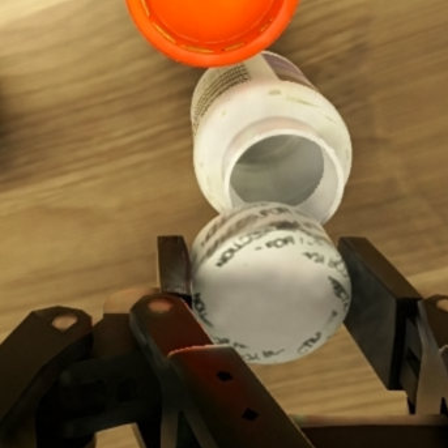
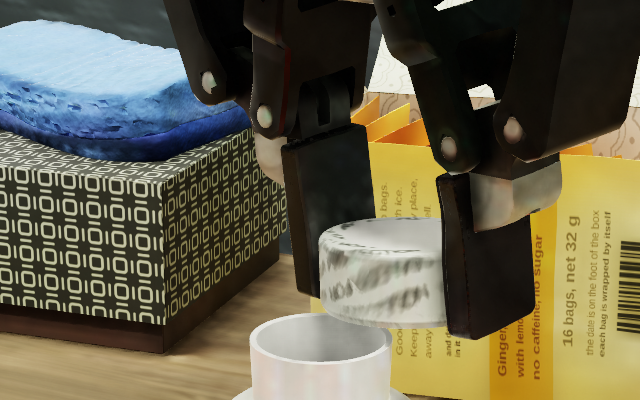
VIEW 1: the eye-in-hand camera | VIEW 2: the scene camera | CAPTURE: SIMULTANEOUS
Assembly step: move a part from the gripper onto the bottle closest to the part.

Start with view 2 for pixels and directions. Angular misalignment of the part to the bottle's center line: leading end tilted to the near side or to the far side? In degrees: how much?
near side, 5°
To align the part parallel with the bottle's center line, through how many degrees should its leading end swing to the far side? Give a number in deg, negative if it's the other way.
5
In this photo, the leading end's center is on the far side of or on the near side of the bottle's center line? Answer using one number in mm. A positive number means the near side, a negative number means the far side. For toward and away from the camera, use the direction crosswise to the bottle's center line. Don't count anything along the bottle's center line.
-11
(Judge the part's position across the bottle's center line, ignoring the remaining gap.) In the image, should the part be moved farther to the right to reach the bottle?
No
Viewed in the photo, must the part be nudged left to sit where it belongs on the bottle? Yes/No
Yes
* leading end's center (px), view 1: (259, 263)
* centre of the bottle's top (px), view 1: (283, 186)
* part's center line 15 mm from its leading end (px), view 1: (270, 297)
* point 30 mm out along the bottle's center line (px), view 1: (305, 238)
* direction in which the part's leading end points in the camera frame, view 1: [0.00, -0.35, 0.94]
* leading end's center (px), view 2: (407, 308)
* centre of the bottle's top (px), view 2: (321, 337)
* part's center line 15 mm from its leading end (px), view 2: (407, 242)
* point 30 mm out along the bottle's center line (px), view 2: (320, 205)
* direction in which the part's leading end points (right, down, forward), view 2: [0.01, 0.98, 0.21]
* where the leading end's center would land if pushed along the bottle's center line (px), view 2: (407, 319)
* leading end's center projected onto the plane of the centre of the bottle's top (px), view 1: (257, 258)
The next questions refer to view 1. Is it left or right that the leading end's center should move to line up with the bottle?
right
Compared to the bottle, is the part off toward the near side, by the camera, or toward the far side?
Toward the far side, 18 mm.
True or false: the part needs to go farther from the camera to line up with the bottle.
False
